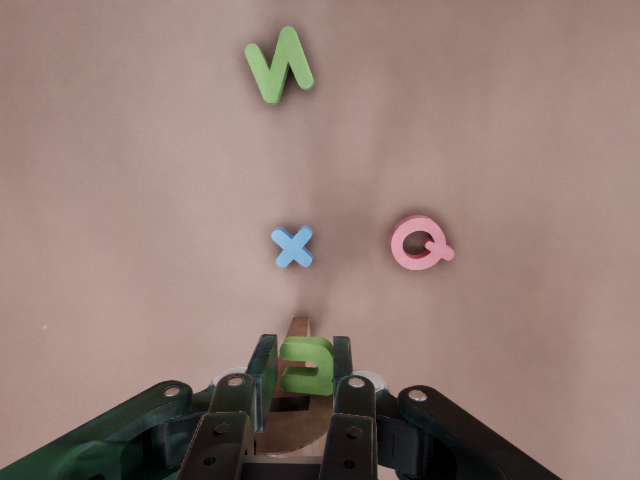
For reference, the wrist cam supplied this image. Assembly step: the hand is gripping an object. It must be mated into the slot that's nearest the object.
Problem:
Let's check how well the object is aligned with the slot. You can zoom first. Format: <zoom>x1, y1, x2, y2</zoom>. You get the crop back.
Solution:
<zoom>190, 250, 410, 470</zoom>
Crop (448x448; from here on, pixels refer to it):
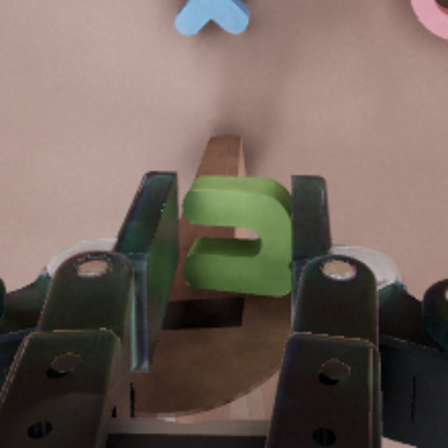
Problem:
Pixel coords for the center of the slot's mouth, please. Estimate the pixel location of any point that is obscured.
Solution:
[186, 314]
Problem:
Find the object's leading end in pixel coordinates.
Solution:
[244, 285]
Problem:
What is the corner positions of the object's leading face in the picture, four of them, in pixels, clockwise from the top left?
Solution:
[201, 273], [294, 276], [290, 297], [191, 293]
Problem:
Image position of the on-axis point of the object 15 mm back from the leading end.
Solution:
[240, 219]
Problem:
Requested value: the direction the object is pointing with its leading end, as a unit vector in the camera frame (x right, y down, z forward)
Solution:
[0.04, 0.99, 0.12]
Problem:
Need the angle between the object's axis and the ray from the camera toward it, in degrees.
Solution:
61
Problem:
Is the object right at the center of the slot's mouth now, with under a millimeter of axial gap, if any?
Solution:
no
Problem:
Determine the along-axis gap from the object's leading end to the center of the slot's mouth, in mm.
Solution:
6
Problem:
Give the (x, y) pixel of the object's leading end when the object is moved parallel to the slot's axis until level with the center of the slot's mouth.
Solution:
[246, 307]
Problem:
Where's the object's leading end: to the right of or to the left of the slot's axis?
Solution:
right
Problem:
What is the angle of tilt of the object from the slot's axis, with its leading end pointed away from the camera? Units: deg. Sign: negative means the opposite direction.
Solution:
-8
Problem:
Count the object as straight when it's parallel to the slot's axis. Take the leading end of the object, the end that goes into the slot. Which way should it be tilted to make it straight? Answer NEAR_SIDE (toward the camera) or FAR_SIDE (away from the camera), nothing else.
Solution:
FAR_SIDE
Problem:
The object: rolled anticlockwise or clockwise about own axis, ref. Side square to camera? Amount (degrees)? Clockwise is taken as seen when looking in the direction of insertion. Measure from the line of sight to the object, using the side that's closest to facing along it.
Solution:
11° clockwise
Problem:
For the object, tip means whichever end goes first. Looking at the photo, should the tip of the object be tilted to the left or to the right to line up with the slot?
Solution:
To the right.
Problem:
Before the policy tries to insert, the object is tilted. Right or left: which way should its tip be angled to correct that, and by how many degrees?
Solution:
Right, 5 degrees
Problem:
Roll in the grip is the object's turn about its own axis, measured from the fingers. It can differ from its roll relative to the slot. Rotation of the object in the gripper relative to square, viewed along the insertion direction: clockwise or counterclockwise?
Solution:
Clockwise
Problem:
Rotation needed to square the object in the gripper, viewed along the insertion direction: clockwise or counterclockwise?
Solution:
Counterclockwise
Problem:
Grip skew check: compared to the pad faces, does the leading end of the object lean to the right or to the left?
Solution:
right
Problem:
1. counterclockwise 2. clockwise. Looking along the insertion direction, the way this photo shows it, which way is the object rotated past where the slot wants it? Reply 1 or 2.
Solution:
2
